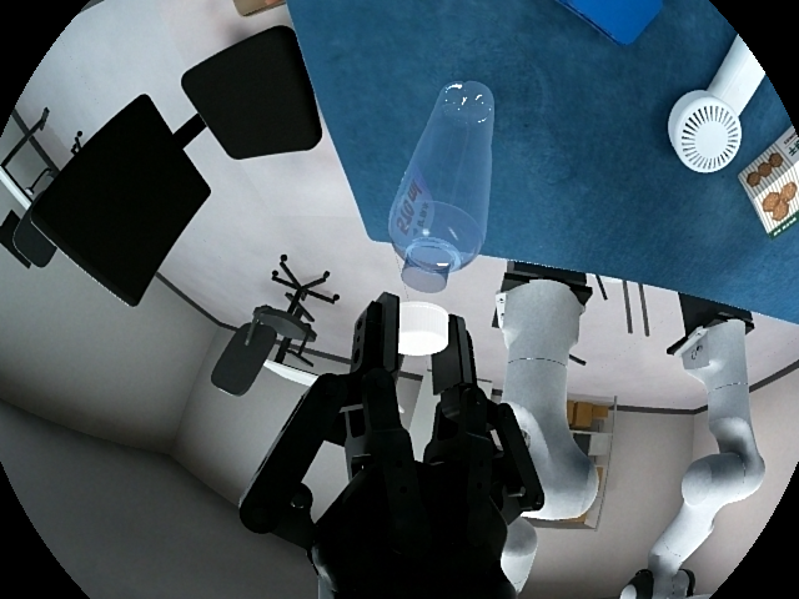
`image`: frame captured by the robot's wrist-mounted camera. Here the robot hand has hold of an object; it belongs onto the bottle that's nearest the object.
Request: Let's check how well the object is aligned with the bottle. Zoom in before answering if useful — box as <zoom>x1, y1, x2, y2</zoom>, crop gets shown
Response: <zoom>360, 210, 530, 380</zoom>
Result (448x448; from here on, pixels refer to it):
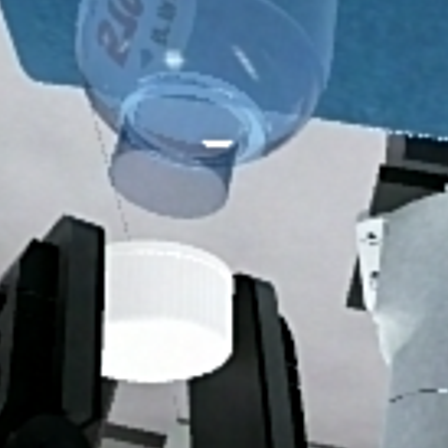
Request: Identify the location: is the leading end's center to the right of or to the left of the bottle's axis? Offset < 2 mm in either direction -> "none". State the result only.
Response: none
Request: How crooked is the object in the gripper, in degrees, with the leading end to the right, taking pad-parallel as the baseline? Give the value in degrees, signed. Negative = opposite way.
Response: -1
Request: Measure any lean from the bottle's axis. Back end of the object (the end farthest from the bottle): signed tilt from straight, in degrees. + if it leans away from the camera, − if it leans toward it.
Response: -3°
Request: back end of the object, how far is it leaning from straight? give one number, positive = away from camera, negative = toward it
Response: -3°
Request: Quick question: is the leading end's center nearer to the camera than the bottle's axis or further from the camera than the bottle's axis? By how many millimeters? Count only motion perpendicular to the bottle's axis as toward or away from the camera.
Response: 0 mm
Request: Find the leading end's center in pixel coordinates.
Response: (148, 281)
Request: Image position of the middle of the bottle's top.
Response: (190, 133)
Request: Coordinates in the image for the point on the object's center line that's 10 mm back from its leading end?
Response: (147, 329)
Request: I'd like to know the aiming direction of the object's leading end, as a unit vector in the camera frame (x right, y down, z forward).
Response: [0.05, -0.87, 0.50]
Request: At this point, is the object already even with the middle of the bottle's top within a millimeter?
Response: no
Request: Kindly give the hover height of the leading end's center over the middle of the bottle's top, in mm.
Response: 35
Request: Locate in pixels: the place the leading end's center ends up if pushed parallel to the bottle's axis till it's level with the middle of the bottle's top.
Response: (188, 133)
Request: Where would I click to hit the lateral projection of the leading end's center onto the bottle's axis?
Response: (151, 281)
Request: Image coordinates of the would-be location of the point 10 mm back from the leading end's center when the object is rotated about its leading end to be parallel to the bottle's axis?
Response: (135, 329)
